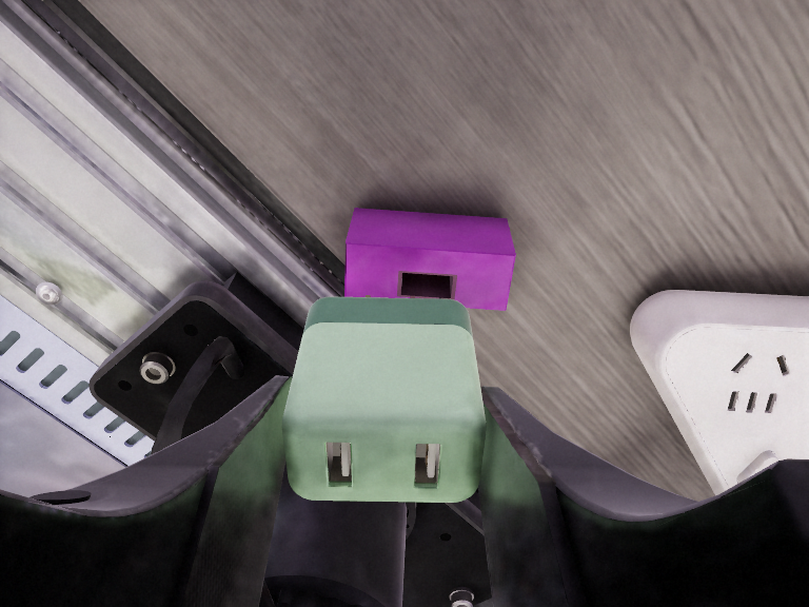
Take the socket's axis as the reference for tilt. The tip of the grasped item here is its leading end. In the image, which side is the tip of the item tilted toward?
Left
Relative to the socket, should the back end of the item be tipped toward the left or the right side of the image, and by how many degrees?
Toward the left side, 2 degrees
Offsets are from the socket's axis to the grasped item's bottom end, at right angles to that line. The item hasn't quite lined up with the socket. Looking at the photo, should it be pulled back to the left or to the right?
It should be pulled back to the right.
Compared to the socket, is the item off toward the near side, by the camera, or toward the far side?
Toward the near side, 5.3 mm.
